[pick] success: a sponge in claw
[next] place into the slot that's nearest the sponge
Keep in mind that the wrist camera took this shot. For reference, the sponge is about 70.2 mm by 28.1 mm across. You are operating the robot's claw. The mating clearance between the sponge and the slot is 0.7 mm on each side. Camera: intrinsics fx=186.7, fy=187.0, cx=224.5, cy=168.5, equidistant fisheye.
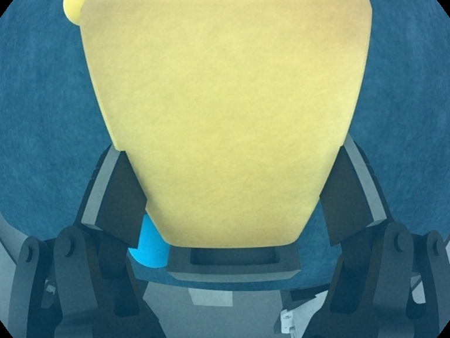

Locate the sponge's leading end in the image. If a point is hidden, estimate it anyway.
(230, 227)

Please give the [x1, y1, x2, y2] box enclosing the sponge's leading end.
[172, 206, 289, 247]

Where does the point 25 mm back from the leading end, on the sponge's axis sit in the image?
(230, 199)

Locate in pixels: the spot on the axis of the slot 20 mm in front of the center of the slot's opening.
(234, 238)

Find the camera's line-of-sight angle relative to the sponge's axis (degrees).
30.5

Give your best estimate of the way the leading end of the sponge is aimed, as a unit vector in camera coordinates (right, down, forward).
[0.03, 0.75, 0.66]

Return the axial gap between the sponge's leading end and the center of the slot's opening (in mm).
49.3

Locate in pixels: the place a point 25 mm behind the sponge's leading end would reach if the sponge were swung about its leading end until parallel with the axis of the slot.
(229, 203)

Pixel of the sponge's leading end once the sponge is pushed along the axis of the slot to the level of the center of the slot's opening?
(231, 253)

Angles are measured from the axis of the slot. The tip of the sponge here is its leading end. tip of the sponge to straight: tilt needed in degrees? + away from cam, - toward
+4.1°

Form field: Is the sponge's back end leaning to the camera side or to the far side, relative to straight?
The back end leans 4.1° to the far side.

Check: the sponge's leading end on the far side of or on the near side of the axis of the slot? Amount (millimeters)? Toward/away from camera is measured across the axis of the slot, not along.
4.9 mm to the near side

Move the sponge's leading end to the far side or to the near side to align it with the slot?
far side

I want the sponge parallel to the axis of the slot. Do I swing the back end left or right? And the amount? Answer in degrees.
0.9 degrees left

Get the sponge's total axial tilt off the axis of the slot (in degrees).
4.2
